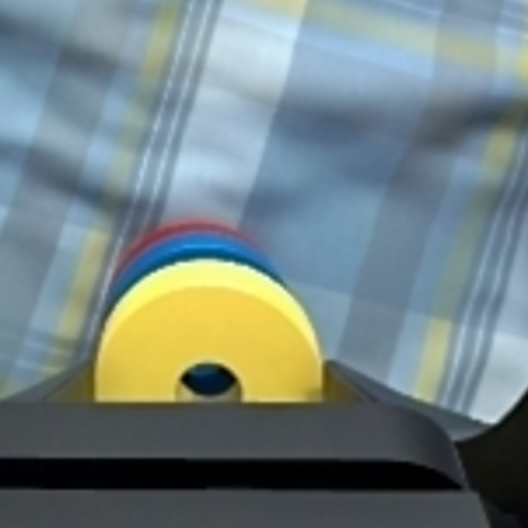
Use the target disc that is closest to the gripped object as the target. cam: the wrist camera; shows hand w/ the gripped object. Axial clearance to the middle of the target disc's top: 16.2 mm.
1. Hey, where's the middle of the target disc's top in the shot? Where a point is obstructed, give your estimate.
[202, 346]
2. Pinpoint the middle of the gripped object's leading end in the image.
[208, 366]
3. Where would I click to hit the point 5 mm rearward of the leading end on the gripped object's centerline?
[208, 382]
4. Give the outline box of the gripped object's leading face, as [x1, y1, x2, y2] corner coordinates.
[97, 259, 320, 470]
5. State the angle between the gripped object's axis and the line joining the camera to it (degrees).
34 degrees
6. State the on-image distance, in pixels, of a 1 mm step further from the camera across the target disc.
4.5
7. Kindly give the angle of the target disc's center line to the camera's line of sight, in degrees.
28 degrees
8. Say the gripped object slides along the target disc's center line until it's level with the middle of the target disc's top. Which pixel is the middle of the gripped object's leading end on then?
[202, 326]
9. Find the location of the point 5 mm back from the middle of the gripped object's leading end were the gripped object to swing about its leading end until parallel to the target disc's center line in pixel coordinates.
[210, 380]
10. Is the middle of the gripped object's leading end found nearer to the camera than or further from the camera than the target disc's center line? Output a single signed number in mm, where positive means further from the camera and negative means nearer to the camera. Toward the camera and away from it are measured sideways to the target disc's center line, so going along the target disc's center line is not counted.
-4.4
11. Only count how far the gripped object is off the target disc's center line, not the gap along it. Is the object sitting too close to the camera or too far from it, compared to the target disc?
Too close
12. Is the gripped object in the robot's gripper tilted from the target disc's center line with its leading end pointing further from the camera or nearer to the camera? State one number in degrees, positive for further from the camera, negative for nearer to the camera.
-5
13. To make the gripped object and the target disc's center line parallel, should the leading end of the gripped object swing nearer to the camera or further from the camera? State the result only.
Further
